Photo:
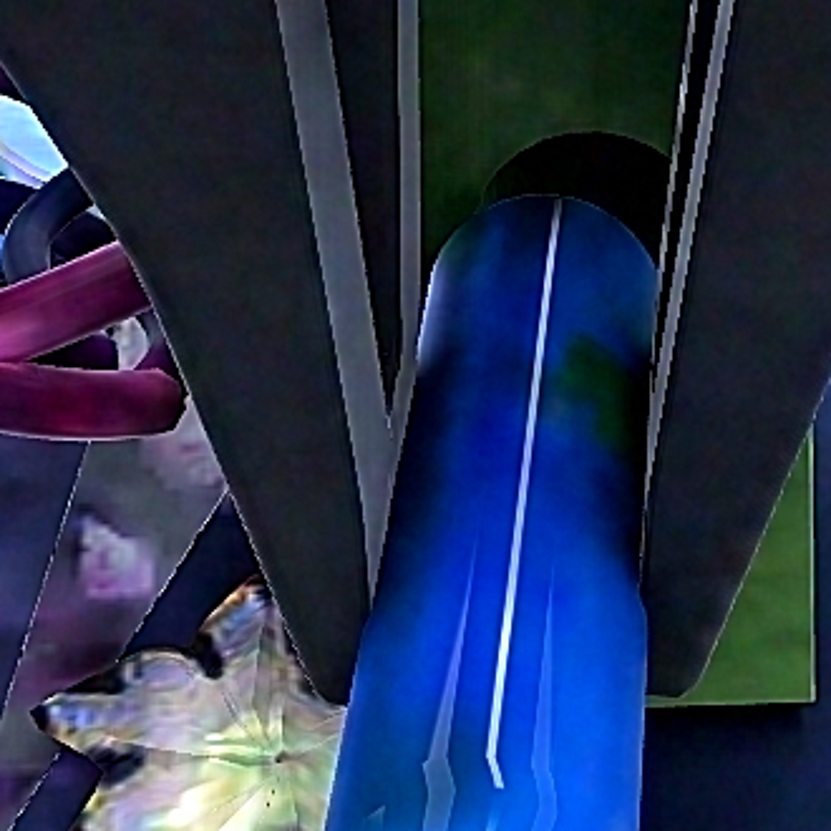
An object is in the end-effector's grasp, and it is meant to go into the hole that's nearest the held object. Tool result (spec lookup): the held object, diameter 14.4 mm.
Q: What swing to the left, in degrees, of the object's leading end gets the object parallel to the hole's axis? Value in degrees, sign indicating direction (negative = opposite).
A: 0
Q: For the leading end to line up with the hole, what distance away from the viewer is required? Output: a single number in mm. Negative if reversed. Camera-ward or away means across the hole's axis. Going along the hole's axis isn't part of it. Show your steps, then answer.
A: Leading end at (548, 285), hole at (592, 246)
Gap along the axis ≈ 1.7 mm
Pushed straight in, it lands at (549, 272)
Its miss has a component of 30.0 px away from the viewer
Scale that way ≈ 14.69 px/mm
Offset = 30.0 / 14.69 = 2.0 mm
So: -2.0
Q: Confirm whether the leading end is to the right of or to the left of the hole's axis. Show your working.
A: Leading end at (548, 285), hole at (592, 246)
Gap along the axis ≈ 1.7 mm
Pushed straight in, it lands at (549, 272)
Its miss has a component of 40.5 px to the left
Scale that way ≈ 16.09 px/mm
Offset = 40.5 / 16.09 = 2.5 mm
So: left
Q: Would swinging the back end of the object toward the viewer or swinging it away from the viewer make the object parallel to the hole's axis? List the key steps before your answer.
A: Leading end at (548, 285)
30 mm back along its center line: (514, 582)
If it were straight, that would be at (521, 548)
The difference has a component of 35.3 px away from the viewer
At about 16.1 px/mm, that's 35.3 / 16.1 = 2.2 mm
Its back end leans asin(2.2 / 30) = 4° that way, so its leading end points toward the viewer
So: toward
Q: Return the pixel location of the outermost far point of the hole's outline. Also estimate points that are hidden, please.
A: (582, 354)
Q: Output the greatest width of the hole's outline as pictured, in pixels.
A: 243
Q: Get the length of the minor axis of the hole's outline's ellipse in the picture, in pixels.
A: 221
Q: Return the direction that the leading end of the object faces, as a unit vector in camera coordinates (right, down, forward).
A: [0.03, -0.65, 0.76]
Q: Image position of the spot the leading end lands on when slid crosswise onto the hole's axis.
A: (591, 259)
